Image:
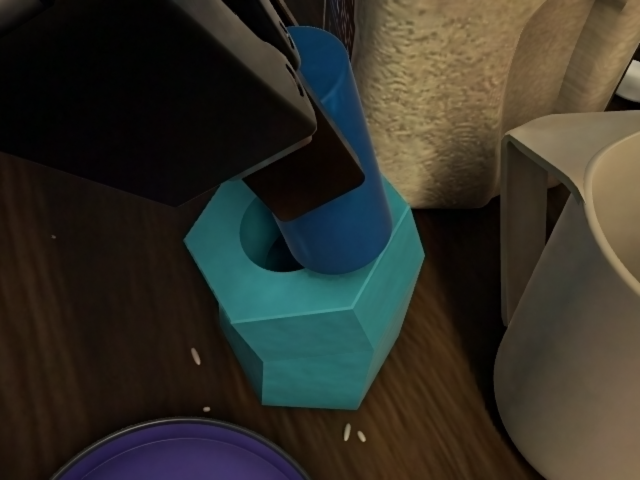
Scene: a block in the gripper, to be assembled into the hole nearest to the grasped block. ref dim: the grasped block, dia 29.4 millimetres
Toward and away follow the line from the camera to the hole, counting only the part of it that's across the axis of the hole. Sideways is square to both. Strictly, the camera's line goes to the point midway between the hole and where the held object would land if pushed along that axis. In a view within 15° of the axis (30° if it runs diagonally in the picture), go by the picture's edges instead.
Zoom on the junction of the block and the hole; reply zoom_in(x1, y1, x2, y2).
zoom_in(180, 70, 500, 390)
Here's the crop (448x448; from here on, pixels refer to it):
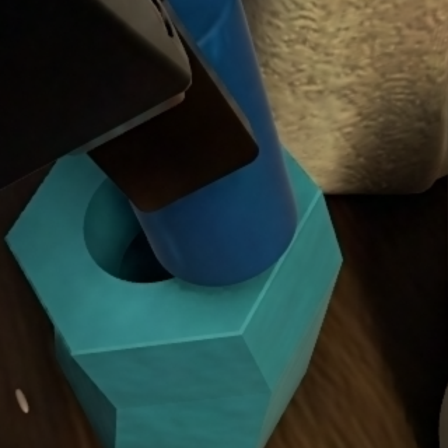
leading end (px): (224, 225)
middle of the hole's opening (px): (156, 214)
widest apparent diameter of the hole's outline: 156 px
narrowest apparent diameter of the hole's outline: 124 px
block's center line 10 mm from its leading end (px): (213, 194)
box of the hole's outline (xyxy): [83, 150, 232, 282]
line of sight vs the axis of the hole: 37.1 degrees
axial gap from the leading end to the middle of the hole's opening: 3.6 mm
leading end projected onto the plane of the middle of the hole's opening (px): (228, 234)
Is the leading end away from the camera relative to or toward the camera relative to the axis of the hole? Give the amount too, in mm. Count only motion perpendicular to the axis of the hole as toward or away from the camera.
toward, 12.6 mm
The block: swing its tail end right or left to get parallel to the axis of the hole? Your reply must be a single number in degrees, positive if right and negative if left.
-2.8
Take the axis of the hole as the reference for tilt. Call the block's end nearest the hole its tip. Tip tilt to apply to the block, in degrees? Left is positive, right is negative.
-2.8°
